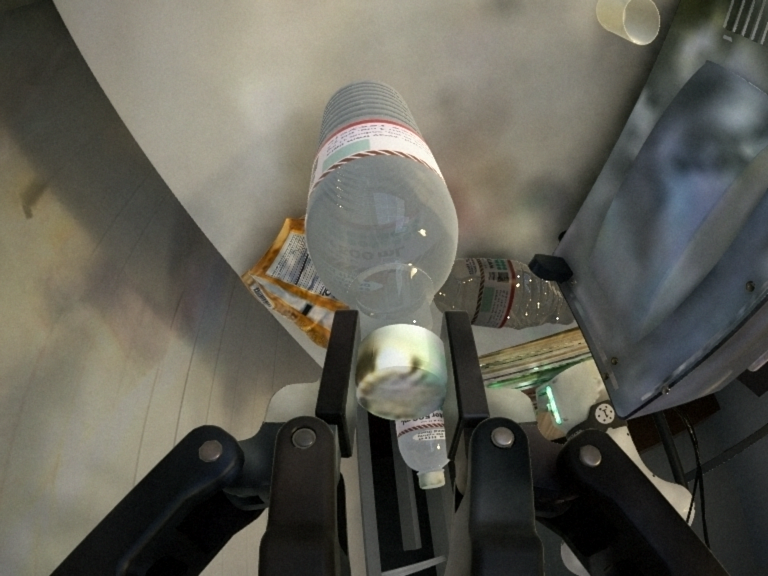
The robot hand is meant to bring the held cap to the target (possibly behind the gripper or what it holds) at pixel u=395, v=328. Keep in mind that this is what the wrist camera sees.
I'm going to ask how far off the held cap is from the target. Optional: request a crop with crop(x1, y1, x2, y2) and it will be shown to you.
crop(310, 250, 480, 420)
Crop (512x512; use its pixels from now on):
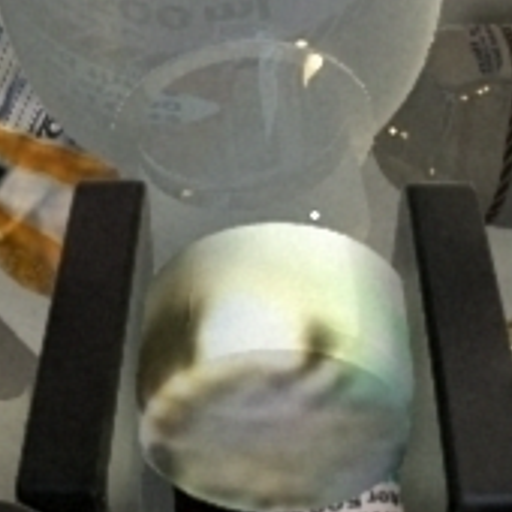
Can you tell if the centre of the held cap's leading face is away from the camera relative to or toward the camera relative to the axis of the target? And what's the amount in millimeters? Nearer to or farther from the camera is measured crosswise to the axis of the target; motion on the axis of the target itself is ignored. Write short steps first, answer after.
Leading end at (276, 327), target at (257, 236)
Gap along the axis ≈ 11.4 mm
Pushed straight on, it lands at (263, 234)
Its miss has a component of 0.8 px toward the camera
Scale that way ≈ 5.5 px/mm
Offset = 0.8 / 5.5 = 0.1 mm
So: toward, 0.1 mm
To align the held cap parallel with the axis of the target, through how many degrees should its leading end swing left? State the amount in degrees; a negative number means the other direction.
6
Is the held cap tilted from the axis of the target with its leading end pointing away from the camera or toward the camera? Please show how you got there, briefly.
If it were straight, the held cap would be seen about 60° from end-on
It's seen about 46° from end-on
Its back end leans 60 - 46 = 14° toward the camera, so its leading end points away from the camera
So: away
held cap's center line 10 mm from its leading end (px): (275, 404)
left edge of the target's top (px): (143, 251)
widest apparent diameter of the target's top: 230 px
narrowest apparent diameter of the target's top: 132 px
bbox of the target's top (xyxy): [142, 163, 369, 298]
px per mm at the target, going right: 9.5
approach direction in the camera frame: [-0.09, -0.74, 0.67]
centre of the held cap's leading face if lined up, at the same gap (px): (269, 329)
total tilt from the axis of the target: 15°
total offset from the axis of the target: 0.7 mm
